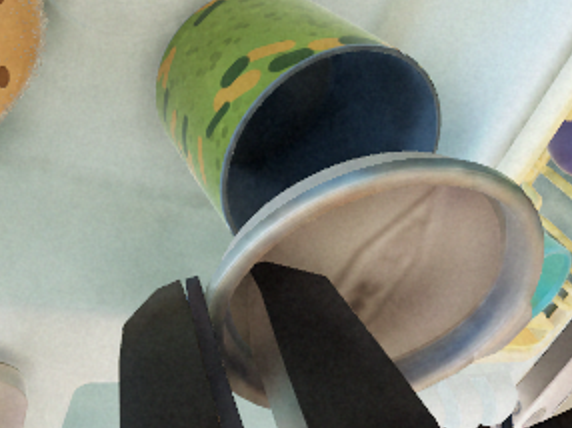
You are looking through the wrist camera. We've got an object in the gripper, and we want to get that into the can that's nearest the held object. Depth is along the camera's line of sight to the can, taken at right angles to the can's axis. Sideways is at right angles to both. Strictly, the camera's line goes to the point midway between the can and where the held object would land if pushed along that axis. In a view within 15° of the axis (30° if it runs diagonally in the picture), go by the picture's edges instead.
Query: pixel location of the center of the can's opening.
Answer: (340, 164)
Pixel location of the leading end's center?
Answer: (371, 280)
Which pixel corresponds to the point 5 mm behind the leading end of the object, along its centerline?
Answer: (379, 300)
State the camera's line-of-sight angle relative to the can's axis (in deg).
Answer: 45°
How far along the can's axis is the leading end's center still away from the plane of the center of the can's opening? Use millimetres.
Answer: 39.6 mm
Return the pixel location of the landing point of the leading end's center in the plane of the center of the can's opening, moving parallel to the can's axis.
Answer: (278, 174)
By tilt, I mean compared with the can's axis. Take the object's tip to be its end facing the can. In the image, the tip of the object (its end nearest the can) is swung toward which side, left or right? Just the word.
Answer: right
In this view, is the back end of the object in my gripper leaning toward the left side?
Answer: Yes
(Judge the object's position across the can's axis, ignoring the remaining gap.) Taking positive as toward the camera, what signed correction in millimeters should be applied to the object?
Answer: -12.0 mm
